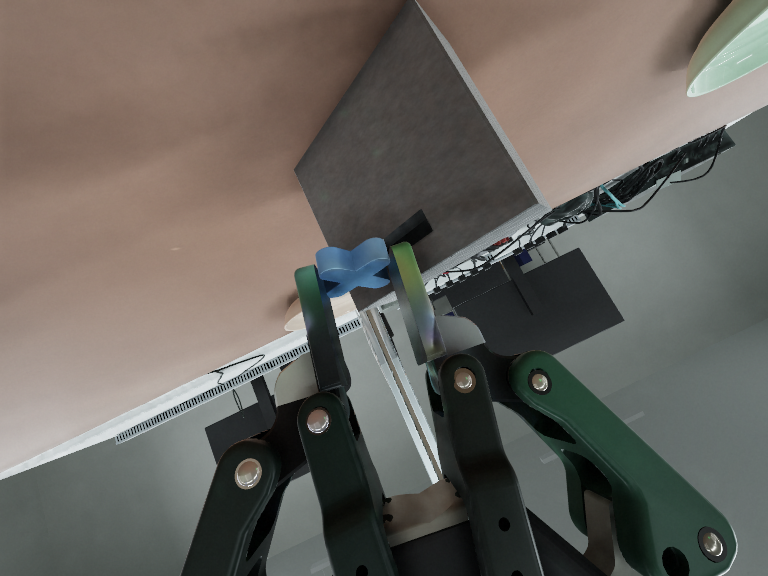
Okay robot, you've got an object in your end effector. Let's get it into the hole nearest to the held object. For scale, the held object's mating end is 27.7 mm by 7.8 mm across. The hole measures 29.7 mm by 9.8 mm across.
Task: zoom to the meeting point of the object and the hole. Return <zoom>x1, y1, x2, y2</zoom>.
<zoom>250, 180, 430, 360</zoom>
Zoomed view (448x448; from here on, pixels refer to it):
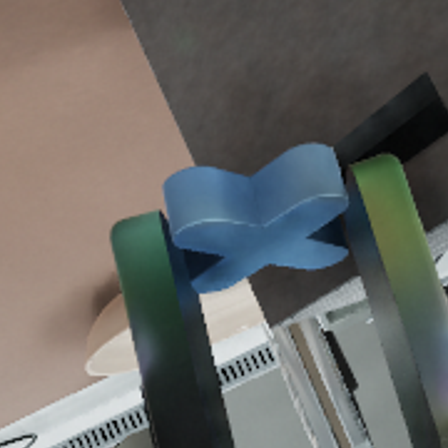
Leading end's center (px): [334, 238]
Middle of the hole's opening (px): [371, 151]
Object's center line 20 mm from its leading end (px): [233, 221]
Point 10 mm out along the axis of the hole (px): [334, 152]
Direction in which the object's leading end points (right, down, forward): [0.68, 0.09, 0.73]
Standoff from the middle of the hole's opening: 1.0 cm
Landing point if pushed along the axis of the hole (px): [369, 231]
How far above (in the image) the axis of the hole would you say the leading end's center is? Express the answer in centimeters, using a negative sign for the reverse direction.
-1.3
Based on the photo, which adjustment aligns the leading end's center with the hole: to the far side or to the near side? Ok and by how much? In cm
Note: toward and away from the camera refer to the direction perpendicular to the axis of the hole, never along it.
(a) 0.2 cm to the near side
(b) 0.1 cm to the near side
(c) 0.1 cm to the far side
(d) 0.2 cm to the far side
a
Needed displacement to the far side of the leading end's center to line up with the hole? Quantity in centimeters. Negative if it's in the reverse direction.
-0.2
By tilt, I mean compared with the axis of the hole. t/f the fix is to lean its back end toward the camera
true
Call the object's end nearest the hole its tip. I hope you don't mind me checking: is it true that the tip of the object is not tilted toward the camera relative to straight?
No
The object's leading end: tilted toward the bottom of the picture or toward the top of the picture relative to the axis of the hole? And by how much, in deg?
14.1 deg down
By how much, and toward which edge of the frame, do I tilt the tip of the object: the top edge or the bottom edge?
14.1° toward the top edge
